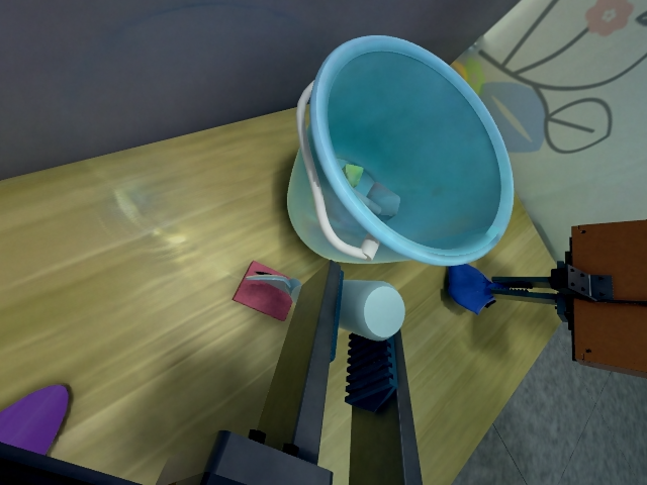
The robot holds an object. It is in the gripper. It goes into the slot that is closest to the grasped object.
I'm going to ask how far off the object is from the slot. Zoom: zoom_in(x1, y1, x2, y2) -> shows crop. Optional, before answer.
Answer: zoom_in(210, 230, 320, 340)
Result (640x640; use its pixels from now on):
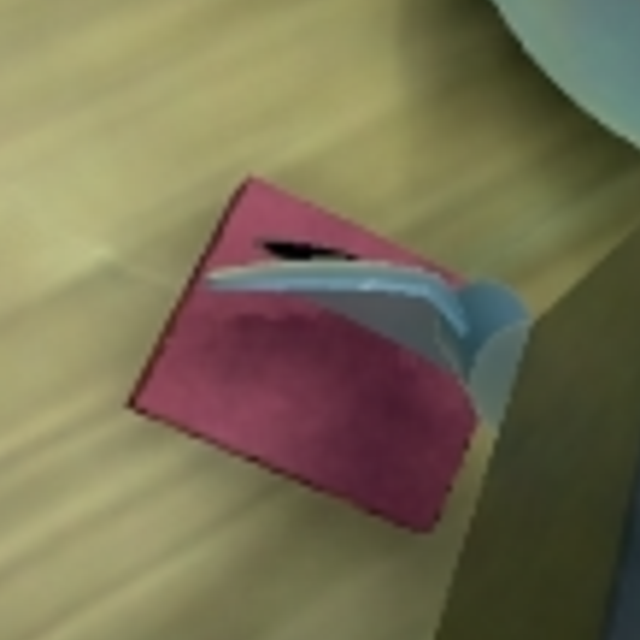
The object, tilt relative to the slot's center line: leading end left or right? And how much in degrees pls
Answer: Left, 1 deg
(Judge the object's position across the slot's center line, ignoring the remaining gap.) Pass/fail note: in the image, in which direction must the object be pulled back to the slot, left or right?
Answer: Right
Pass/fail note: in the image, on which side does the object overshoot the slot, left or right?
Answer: Left
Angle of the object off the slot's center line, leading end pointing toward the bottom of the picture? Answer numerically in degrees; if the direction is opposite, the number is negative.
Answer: -5
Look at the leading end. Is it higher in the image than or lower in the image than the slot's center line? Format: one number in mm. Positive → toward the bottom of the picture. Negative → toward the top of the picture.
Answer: 9.0
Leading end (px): x=356, y=318
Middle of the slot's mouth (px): x=363, y=278
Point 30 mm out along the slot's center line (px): x=398, y=264
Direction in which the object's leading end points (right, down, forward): [-0.40, 0.13, 0.91]
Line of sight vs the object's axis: 12 deg
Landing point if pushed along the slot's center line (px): x=335, y=324
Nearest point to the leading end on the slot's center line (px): x=386, y=269
